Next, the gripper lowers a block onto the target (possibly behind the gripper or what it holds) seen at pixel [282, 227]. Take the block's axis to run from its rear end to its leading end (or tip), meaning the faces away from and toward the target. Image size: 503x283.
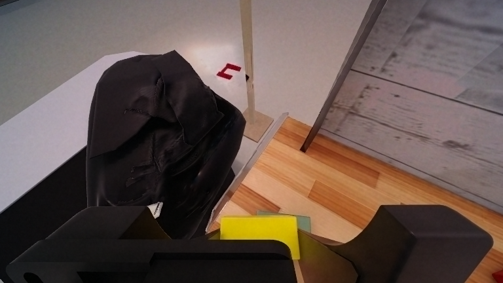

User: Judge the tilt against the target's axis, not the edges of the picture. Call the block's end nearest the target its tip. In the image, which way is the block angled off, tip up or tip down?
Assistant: Tip up
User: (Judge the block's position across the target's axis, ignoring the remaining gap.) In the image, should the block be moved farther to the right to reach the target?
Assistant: Yes
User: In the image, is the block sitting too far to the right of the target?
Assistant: No
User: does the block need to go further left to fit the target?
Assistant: no
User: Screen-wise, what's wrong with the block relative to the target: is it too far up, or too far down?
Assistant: It's too far down on the screen.
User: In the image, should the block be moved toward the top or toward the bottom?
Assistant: Top
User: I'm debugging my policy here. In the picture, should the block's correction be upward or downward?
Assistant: Upward
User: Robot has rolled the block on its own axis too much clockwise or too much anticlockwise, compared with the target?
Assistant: anticlockwise
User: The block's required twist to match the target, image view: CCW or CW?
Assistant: CW
